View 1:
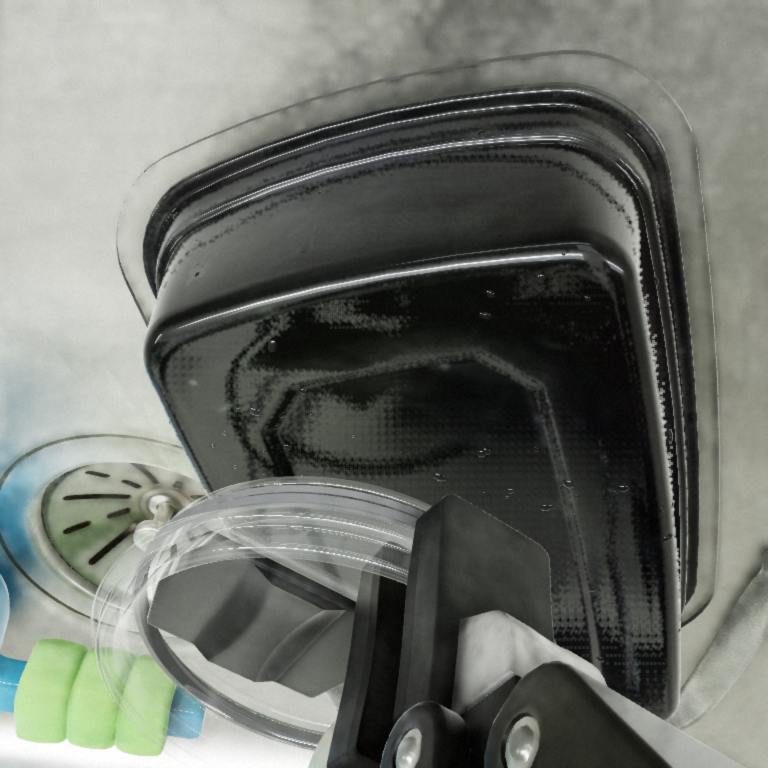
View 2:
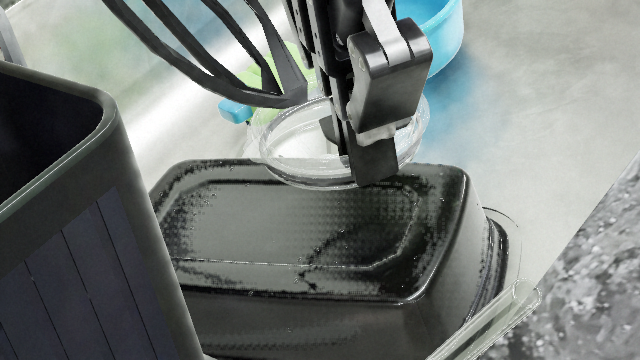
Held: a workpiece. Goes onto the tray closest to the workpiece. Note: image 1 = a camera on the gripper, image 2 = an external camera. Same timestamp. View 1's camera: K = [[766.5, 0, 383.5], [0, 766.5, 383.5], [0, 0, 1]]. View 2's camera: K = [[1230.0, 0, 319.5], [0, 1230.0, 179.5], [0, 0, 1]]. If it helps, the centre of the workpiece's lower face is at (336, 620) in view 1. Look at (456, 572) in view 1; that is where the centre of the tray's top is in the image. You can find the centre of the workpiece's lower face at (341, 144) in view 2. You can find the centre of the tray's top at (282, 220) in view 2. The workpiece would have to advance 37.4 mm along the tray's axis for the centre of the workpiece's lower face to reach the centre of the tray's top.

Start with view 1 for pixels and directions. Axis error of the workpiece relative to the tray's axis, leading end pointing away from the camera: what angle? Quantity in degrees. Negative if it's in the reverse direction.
1
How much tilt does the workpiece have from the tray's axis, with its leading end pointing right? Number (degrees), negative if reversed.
4
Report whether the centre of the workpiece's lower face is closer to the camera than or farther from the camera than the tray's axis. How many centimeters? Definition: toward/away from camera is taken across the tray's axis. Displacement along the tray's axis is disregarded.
2.85 cm closer
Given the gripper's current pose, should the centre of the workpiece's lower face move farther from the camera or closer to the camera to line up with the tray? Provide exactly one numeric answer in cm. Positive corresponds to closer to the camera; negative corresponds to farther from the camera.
-2.85
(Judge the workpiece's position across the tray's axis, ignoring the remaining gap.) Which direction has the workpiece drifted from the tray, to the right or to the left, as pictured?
It has drifted to the left.
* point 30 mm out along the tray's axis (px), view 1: (456, 675)
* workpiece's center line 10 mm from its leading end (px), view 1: (327, 663)
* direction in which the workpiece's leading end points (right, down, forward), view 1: [0.14, -0.58, 0.80]
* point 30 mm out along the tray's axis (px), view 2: (269, 175)
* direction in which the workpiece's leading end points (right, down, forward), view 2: [0.15, 0.82, 0.56]
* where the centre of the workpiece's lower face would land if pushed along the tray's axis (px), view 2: (356, 202)
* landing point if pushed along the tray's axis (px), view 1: (355, 489)
